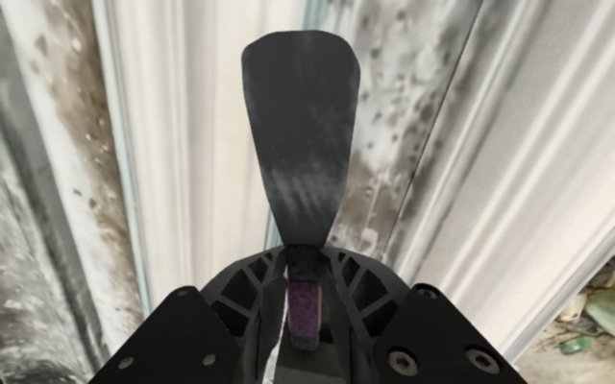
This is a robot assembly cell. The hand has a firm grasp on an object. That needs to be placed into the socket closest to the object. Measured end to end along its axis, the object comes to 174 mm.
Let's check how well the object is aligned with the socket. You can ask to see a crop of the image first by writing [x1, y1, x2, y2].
[220, 254, 350, 384]
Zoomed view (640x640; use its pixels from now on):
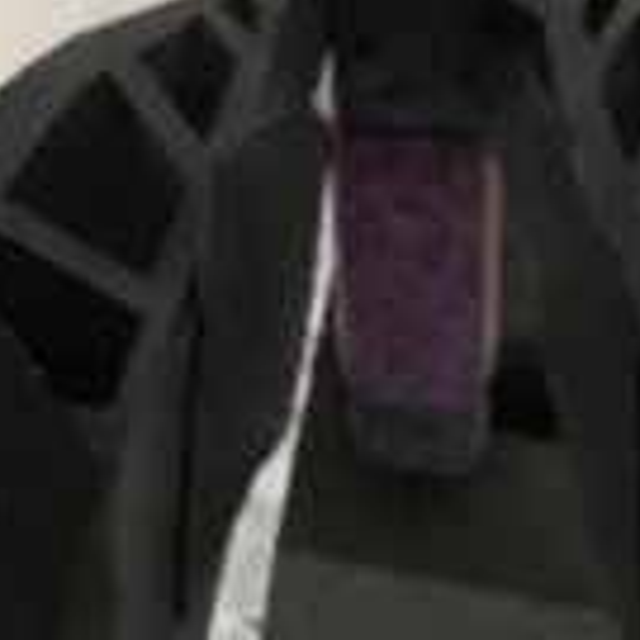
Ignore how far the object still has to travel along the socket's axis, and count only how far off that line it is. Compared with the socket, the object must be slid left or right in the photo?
Right
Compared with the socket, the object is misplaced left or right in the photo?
Left
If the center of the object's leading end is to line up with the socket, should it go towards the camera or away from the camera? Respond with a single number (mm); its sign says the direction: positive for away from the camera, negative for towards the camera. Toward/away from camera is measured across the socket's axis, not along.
+16
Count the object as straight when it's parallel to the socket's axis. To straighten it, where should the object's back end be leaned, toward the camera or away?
It should be leaned away from the camera.
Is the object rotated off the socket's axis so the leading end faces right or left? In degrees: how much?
right, 8.5°
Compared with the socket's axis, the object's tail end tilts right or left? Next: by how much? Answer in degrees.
left, 8.5°
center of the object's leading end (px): (420, 437)
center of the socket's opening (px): (537, 388)
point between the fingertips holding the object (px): (413, 22)
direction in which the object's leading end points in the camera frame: [0.01, 0.92, 0.39]
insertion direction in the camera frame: [-0.15, 0.91, 0.38]
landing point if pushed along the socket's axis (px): (416, 452)
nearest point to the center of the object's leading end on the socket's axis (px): (541, 373)
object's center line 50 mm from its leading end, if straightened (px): (482, 168)
